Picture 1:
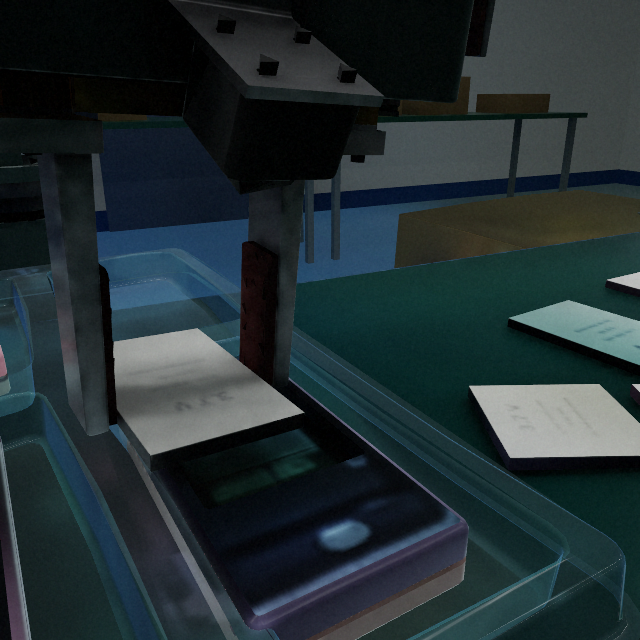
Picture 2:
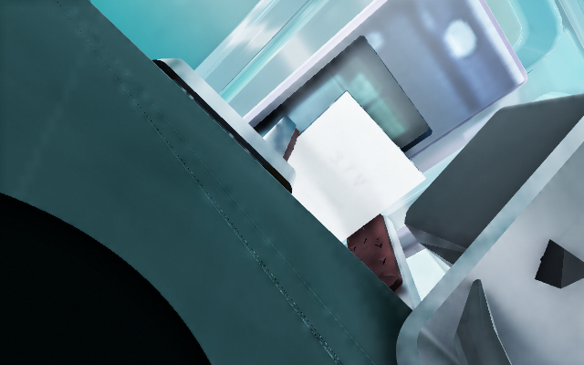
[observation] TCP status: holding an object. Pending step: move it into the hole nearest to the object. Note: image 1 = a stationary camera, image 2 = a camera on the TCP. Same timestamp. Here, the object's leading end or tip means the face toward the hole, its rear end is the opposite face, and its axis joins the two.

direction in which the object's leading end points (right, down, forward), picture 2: [0.12, -0.37, 0.92]
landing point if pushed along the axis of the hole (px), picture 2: (317, 184)
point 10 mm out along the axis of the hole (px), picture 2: (321, 155)
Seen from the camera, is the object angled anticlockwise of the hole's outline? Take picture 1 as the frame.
Yes
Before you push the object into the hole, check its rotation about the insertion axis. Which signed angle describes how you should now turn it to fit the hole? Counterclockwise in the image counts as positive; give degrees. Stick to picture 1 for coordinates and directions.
-4°
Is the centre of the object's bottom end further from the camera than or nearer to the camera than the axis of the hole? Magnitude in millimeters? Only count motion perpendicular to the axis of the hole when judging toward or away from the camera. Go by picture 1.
further, 7.5 mm
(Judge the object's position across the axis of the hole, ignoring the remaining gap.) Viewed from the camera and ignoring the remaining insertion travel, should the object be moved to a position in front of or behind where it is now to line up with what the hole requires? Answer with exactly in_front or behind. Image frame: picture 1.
in_front
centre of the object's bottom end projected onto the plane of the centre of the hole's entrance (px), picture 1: (181, 410)
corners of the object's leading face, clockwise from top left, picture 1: (73, 361), (197, 340), (303, 427), (150, 472)
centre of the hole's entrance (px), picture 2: (321, 145)
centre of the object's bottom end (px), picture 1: (179, 392)
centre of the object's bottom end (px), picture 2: (316, 191)
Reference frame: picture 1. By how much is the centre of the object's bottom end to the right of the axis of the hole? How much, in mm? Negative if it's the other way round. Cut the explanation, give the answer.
-15.1
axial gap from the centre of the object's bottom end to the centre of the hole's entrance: 6.0 mm
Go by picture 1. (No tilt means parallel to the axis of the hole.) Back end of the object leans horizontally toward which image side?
Right
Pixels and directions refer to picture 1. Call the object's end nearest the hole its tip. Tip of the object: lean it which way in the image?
Right
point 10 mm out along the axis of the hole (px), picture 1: (233, 386)
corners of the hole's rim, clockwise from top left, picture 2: (218, 156), (362, 31), (435, 133), (290, 230)
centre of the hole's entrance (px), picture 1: (235, 417)
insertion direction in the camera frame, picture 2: [0.10, -0.44, 0.89]
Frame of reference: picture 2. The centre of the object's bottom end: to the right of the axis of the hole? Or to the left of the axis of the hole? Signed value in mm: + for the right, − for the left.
-0.9
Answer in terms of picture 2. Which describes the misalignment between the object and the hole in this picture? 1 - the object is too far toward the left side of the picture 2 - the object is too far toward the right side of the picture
1
